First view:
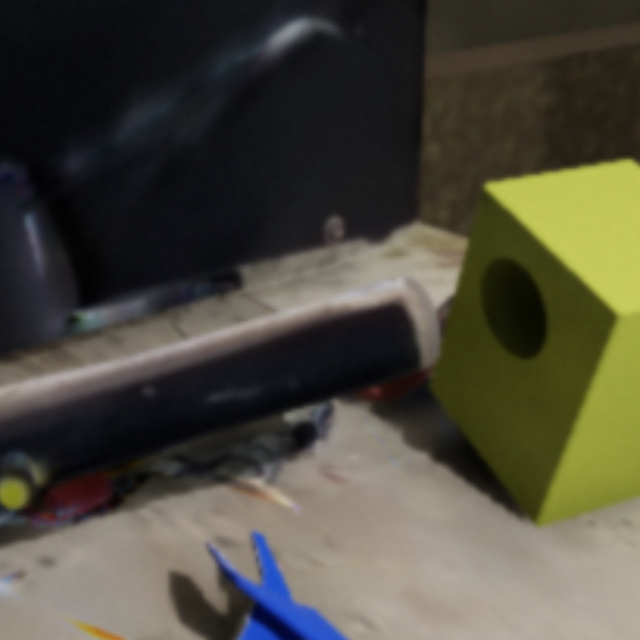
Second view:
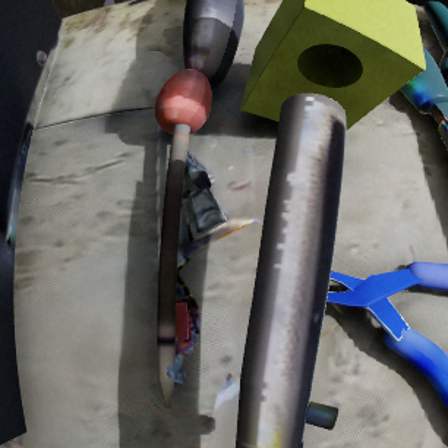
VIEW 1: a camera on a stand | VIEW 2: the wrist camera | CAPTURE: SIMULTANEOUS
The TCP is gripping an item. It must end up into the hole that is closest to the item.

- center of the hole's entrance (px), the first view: [512, 308]
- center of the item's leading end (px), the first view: [417, 321]
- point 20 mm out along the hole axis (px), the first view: [423, 328]
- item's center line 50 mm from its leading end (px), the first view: [172, 394]
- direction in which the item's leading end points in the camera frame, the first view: [0.93, -0.23, 0.30]
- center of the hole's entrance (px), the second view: [330, 67]
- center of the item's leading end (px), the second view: [313, 111]
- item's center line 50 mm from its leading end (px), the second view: [292, 290]
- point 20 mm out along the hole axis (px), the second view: [326, 116]
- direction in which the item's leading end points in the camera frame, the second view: [0.12, -0.99, 0.07]
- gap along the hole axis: 19 mm
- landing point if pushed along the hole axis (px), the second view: [318, 65]
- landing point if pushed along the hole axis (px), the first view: [500, 303]
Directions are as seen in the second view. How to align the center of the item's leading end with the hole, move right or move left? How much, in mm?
right, 4 mm
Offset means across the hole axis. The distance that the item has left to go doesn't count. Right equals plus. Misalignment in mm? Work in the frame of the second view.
-4 mm
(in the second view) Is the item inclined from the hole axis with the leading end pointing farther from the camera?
no
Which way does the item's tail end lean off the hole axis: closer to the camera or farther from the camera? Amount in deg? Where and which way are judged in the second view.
farther, 5°
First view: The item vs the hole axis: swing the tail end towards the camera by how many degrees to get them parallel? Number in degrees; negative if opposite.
2
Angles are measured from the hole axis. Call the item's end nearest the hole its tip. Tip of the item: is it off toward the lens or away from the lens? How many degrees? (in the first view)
Toward the lens, 2°
